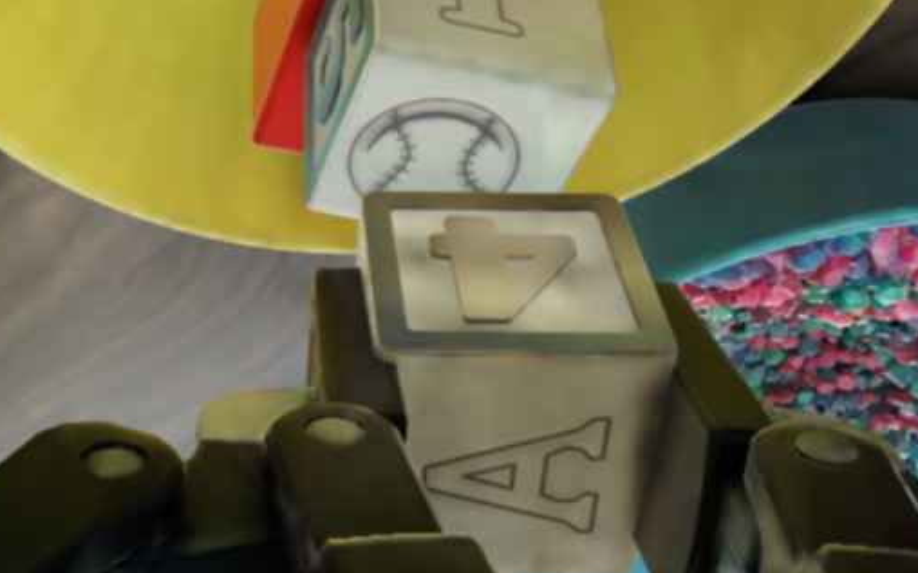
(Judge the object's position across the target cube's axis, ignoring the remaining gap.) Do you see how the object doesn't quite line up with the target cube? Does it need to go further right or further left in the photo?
It needs to go further left.
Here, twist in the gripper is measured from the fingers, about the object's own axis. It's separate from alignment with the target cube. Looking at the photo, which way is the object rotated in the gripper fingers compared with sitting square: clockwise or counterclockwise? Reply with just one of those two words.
counterclockwise
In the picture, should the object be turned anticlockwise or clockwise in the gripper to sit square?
clockwise
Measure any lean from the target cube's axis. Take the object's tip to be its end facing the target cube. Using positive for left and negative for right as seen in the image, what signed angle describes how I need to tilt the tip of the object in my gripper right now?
-4°
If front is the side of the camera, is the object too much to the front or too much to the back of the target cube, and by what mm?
Too much to the back, 7.8 mm.
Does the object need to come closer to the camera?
Yes.
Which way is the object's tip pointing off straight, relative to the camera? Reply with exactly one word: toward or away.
away
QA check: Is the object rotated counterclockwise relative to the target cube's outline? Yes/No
Yes
